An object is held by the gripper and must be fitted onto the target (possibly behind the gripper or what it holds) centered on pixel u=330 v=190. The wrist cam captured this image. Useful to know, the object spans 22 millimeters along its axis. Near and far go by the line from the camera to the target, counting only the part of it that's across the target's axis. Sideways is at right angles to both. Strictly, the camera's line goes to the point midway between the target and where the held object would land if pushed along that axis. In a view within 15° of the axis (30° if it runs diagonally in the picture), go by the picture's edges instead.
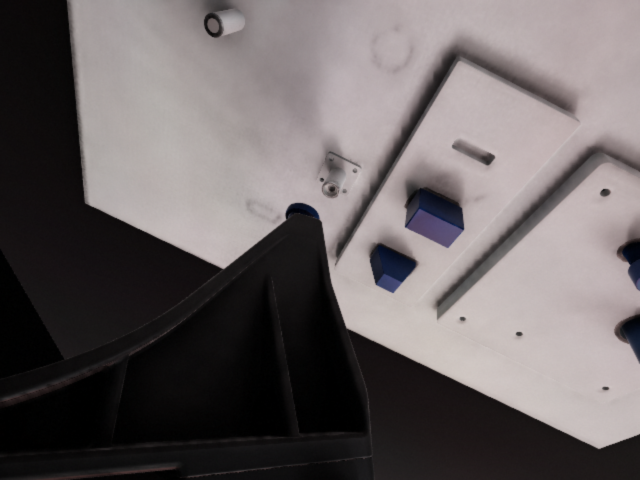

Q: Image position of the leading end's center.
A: (303, 214)
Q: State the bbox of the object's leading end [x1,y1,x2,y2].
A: [287, 202, 319, 225]
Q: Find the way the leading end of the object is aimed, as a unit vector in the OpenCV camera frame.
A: [0.26, -0.77, 0.58]
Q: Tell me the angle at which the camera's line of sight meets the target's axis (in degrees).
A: 32
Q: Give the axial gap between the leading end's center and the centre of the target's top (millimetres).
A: 16.7
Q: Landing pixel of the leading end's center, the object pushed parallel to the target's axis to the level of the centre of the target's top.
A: (314, 194)
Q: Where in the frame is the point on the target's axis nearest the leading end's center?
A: (321, 210)
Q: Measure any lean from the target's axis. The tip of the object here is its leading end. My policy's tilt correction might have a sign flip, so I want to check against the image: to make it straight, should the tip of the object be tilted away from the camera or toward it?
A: The tip should be tilted away from the camera.
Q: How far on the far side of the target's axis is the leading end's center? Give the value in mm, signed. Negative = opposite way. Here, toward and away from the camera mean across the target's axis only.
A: 5.9
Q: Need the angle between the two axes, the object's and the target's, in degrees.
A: 16
